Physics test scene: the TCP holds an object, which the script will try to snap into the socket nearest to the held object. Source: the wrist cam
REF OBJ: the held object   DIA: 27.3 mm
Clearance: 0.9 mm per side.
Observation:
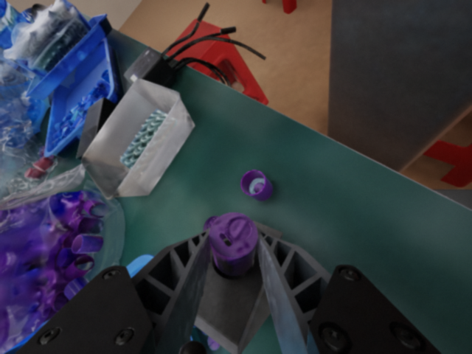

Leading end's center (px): (233, 253)
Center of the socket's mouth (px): (233, 257)
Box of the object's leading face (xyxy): [213, 235, 253, 275]
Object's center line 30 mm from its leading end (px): (233, 233)
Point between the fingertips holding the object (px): (233, 238)
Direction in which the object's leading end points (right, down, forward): [0.00, 0.70, 0.72]
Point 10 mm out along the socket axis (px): (232, 249)
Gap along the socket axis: 4.0 mm
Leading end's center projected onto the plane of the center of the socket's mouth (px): (233, 257)
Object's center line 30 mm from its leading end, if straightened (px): (233, 224)

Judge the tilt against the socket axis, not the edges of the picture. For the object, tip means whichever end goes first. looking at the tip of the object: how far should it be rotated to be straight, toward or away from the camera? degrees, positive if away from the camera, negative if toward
-11°

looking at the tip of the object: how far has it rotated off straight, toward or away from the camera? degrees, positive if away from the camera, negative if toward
+11°
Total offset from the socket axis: 0.8 mm
